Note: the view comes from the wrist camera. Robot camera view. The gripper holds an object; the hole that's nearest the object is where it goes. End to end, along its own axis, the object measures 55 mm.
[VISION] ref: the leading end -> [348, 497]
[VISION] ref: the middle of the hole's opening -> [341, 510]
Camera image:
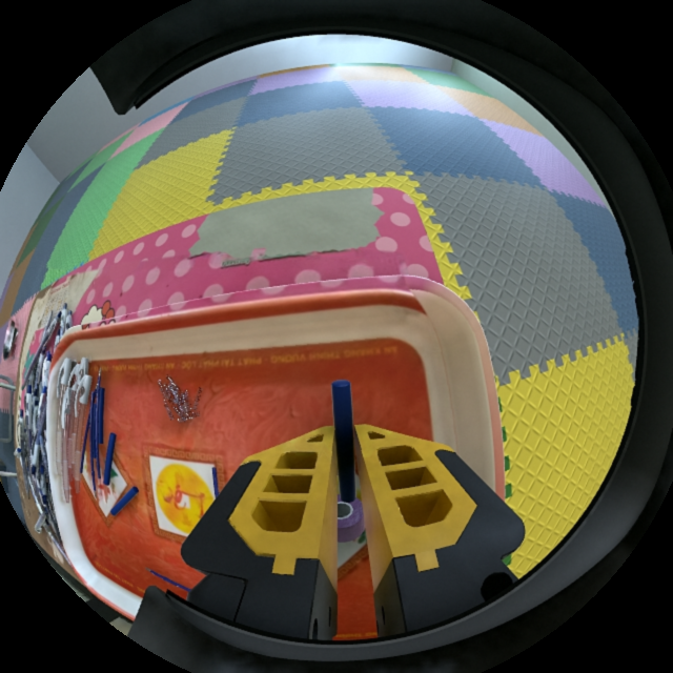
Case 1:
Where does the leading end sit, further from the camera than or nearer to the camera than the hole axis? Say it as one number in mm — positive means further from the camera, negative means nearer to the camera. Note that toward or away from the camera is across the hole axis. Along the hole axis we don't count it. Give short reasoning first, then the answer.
Leading end at [348, 497], hole at [341, 510]
Gap along the axis ≈ 20.9 mm
Pushed straight in, it lands at [350, 523]
Its miss has a component of 14.6 px nearer to the camera
Scale that way ≈ 1.49 px/mm
Offset = 14.6 / 1.49 = 9.8 mm
Final answer: -9.8

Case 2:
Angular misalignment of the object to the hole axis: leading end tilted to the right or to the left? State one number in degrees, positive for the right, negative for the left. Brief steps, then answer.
Leading end at [348, 497]
50 mm back along its center line: [341, 395]
If it were straight, that would be at [337, 398]
The difference has a component of 4.4 px to the right
At about 2.95 px/mm, that's 4.4 / 2.95 = 1.5 mm
Its rear end leans asin(1.5 / 50) = 2° that way, so its leading end points to the left
Final answer: -2

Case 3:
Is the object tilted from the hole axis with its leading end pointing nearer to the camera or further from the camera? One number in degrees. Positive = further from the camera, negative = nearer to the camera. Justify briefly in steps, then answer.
If it were straight, the object would be seen about 41° from end-on
It's seen about 44° from end-on
Its rear end leans 44 - 41 = 3° further from the camera, so its leading end points nearer to the camera
Final answer: -3

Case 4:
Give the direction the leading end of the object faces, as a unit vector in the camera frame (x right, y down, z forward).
[0.06, 0.98, 0.17]

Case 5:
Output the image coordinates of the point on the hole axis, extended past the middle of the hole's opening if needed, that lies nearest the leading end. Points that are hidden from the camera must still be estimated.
[337, 483]

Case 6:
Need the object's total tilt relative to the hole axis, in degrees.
3 degrees
